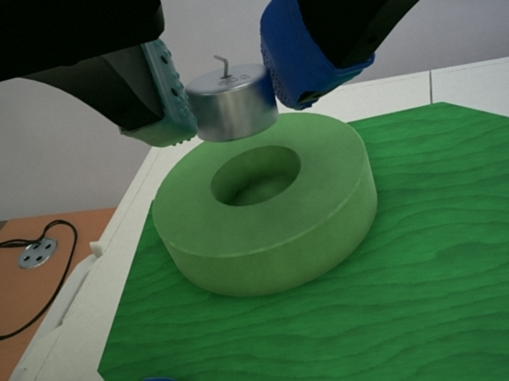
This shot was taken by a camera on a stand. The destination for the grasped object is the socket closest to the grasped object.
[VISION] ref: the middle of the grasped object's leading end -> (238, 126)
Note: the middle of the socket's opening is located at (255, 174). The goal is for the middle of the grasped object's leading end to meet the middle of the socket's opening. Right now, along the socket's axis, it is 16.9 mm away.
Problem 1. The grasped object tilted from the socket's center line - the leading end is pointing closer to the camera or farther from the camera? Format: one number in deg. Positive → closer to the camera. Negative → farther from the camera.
10
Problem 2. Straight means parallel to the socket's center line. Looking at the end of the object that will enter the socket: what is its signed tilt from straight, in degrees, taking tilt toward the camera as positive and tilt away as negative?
10°
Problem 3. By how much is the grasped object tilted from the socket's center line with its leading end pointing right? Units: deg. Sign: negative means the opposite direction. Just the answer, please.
-7
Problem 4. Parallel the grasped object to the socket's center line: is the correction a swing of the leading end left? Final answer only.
no
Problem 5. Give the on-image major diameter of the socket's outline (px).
95
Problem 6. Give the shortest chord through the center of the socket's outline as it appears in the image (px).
53
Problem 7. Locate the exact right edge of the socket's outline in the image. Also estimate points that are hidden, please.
(299, 156)
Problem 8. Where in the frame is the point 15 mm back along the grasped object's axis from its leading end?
(225, 76)
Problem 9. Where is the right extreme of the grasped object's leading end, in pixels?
(279, 115)
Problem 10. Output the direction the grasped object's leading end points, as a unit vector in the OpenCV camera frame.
[0.22, 0.87, 0.43]
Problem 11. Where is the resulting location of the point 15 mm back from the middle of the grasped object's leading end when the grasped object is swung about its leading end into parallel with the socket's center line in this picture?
(220, 81)
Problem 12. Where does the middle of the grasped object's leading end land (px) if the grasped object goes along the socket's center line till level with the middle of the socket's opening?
(255, 170)
